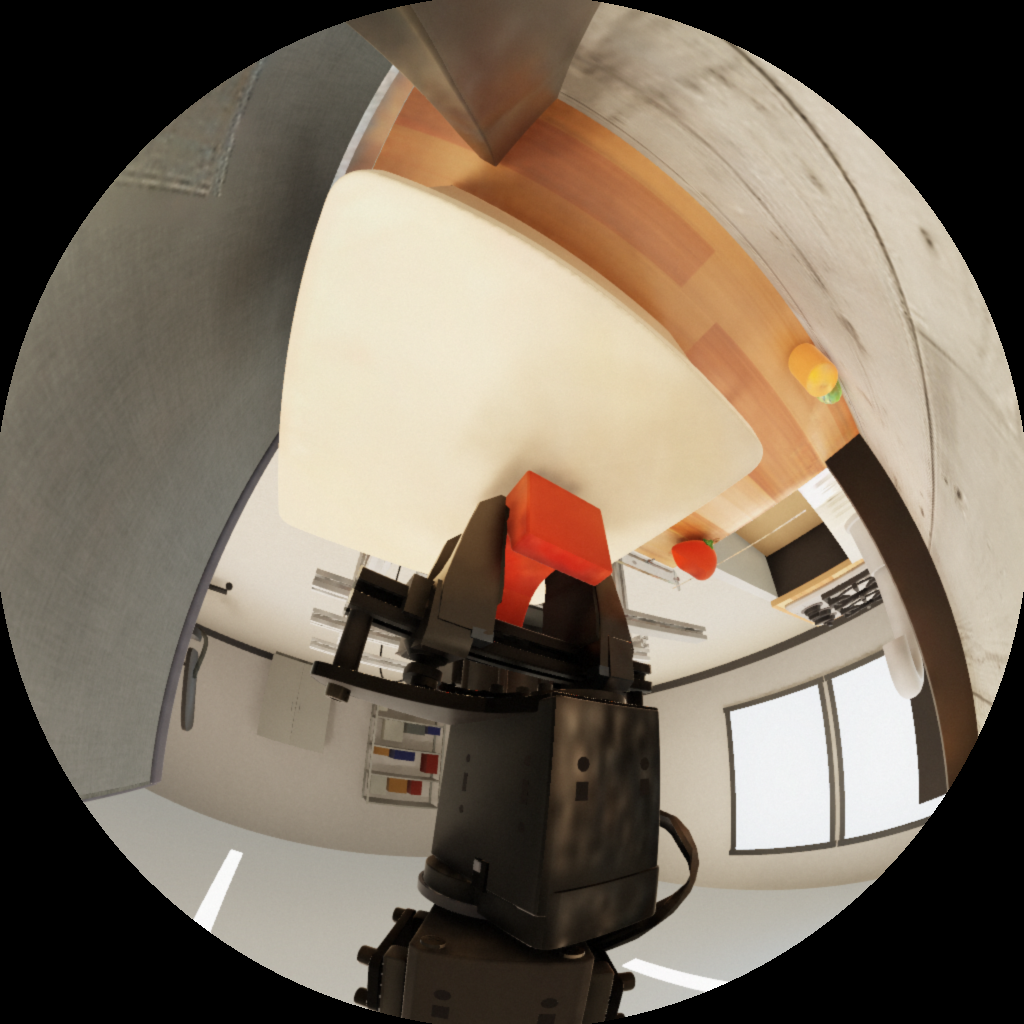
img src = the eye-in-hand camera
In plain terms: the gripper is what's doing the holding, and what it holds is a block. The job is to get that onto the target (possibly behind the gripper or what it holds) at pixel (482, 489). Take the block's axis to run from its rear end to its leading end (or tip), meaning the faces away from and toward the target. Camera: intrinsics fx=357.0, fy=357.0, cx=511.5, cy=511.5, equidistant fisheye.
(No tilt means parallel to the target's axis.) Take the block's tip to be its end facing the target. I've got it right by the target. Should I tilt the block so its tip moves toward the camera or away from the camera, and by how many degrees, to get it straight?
Tip toward the camera, 10°

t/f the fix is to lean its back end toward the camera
false

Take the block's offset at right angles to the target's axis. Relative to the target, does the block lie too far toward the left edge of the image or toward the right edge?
It lies too far toward the right edge.

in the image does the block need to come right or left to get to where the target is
left

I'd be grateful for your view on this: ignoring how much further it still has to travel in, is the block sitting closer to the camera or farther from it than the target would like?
farther

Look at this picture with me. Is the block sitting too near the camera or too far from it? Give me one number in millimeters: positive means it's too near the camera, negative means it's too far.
-17.7 mm
